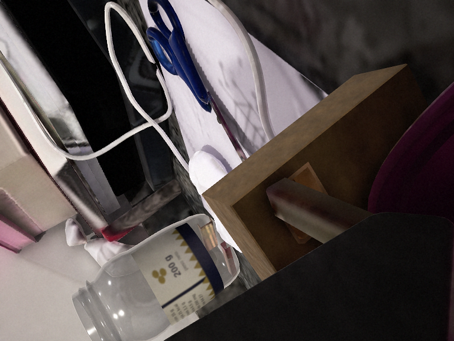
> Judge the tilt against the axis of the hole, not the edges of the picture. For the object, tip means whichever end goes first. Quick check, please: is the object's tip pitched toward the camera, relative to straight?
Yes
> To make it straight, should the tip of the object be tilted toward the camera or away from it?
The tip should be tilted 6.3° away from the camera.
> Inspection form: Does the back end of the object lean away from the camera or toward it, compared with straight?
The back end leans 6.3° away from the camera.
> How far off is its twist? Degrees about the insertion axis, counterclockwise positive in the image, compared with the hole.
-9.0
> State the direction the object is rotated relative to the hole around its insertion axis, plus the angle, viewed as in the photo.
clockwise, 9.0°
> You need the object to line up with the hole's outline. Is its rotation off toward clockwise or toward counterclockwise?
It's off toward clockwise.
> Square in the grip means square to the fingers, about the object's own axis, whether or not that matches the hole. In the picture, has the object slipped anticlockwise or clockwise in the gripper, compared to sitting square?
clockwise
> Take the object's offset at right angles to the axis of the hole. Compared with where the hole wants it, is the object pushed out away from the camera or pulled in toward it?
Pulled in
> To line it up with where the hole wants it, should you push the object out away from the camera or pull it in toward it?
Push out
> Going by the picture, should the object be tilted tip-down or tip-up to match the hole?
tip-down
